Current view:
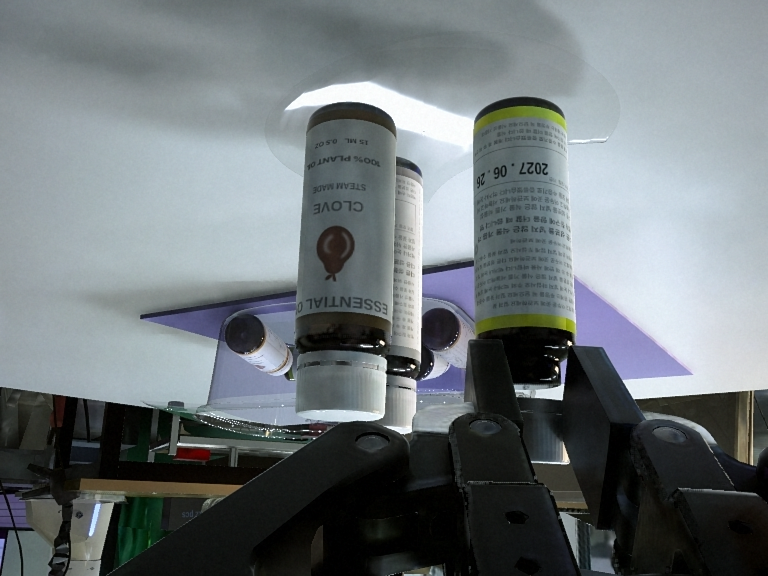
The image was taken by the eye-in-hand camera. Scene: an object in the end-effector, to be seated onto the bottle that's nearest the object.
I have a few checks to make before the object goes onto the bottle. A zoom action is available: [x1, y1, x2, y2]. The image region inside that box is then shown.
[460, 370, 590, 500]
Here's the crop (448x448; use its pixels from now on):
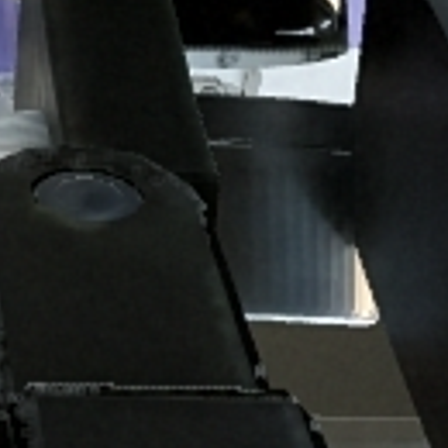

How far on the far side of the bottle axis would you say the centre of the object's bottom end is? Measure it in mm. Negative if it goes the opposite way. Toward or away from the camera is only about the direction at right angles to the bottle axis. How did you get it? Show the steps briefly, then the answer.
Leading end at (221, 106), bottle at (228, 50)
Gap along the axis ≈ 3.8 mm
Pushed straight on, it lands at (219, 51)
Its miss has a component of 0.7 px further from the camera
Scale that way ≈ 2.45 px/mm
Offset = 0.7 / 2.45 = 0.3 mm
=> 0.3

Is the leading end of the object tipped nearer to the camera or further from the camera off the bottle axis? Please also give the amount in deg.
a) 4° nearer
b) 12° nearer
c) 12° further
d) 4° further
a

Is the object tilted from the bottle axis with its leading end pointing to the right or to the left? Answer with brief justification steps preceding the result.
Leading end at (221, 106)
10 mm back along its center line: (219, 257)
If it were straight, that would be at (225, 257)
The difference has a component of 6.4 px to the left
At about 15.29 px/mm, that's 6.4 / 15.29 = 0.4 mm
Its rear end leans asin(0.4 / 10) = 2° that way, so its leading end points to the right
=> right
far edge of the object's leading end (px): (222, 118)
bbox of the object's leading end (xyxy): [62, 91, 385, 119]
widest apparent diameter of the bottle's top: 240 px
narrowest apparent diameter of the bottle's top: 39 px
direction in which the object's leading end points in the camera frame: [0.05, -0.98, 0.21]
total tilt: 5°
